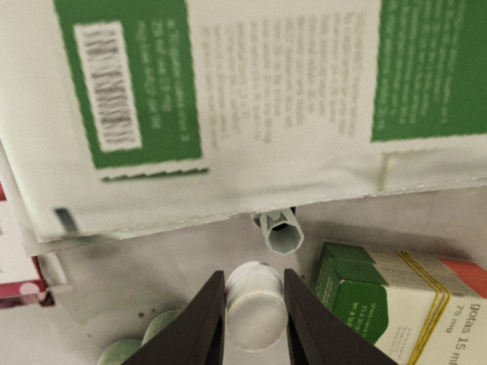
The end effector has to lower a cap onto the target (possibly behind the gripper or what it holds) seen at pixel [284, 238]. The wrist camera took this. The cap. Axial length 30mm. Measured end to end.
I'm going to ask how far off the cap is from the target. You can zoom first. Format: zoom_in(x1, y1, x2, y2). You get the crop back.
zoom_in(150, 105, 410, 365)
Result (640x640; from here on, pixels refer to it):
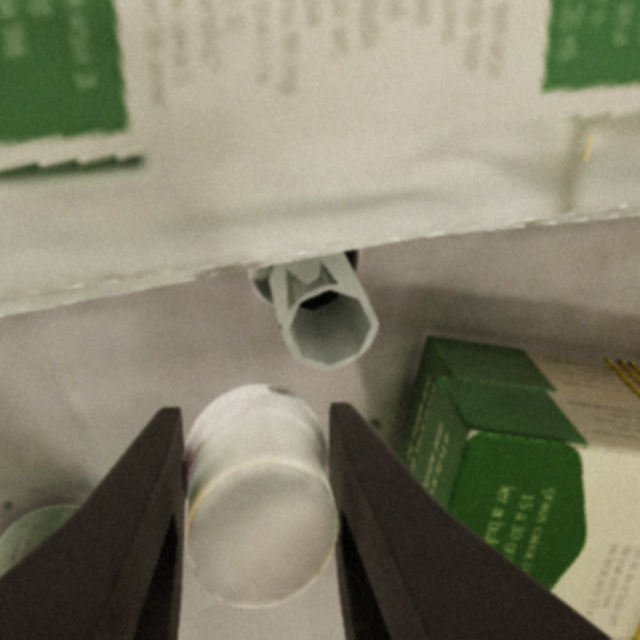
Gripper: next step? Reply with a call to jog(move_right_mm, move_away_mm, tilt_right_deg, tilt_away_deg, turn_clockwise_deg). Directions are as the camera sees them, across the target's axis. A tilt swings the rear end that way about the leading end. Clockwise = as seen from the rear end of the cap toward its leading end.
jog(16.6, -8.2, -2, 15, 0)
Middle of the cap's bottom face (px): (252, 449)
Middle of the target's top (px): (330, 328)
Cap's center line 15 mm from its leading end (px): (256, 487)
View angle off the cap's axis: 19 degrees
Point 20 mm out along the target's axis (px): (350, 387)
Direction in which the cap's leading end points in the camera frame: [-0.01, -0.01, 1.00]
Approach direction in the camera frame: [-0.03, -0.27, 0.96]
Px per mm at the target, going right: 5.7
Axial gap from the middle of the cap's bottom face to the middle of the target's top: 18.5 mm
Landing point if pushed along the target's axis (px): (247, 387)
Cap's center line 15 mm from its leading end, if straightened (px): (259, 514)
